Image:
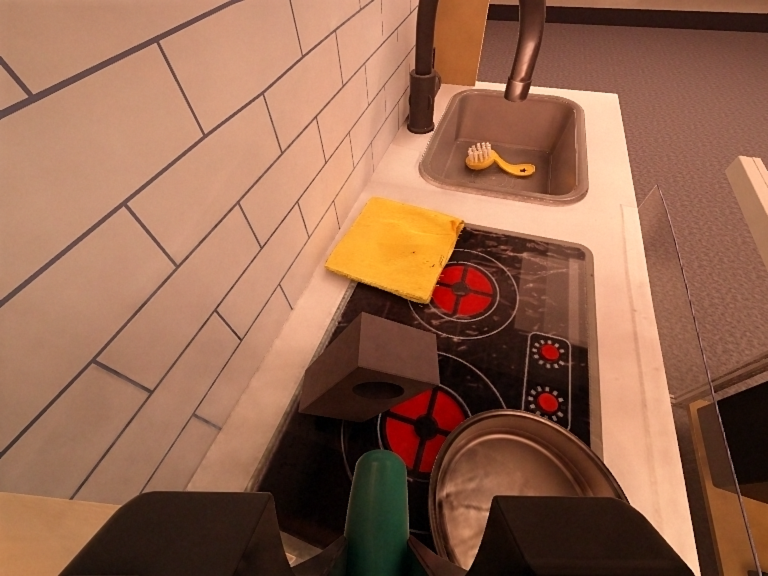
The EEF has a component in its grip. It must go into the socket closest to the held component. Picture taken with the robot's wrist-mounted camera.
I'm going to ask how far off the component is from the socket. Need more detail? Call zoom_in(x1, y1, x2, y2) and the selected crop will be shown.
zoom_in(200, 246, 530, 576)
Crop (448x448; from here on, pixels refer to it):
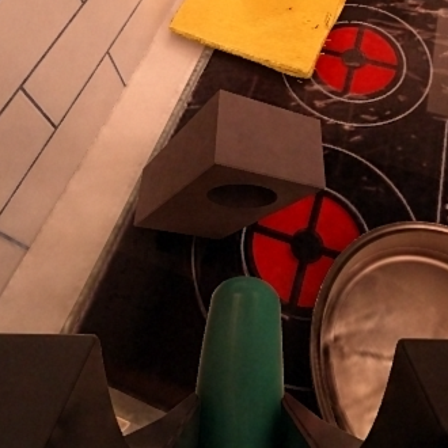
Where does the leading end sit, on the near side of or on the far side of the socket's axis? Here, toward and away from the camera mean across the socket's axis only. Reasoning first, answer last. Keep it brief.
Leading end at [246, 278], socket at [242, 196]
Gap along the axis ≈ 25.8 mm
Pushed straight in, it lands at [248, 201]
Its miss has a component of 4.6 px to the far side
Scale that way ≈ 0.9 px/mm
Offset = 4.6 / 0.9 = 5.1 mm
Final answer: far side
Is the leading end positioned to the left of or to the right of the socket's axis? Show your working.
Leading end at [246, 278], socket at [242, 196]
Gap along the axis ≈ 25.8 mm
Pushed straight in, it lands at [248, 201]
Its miss has a component of 6.1 px right
Scale that way ≈ 2.72 px/mm
Offset = 6.1 / 2.72 = 2.2 mm
Final answer: right
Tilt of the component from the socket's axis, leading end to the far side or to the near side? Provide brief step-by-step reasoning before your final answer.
If it were straight, the component would be seen about 81° from end-on
It's seen about 75° from end-on
Its rear end leans 81 - 75 = 6° to the near side, so its leading end points to the far side
Final answer: far side
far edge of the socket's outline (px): [241, 208]
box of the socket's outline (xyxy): [206, 184, 277, 208]
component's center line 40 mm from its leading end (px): [241, 435]
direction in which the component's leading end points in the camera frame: [0.03, -0.75, 0.66]
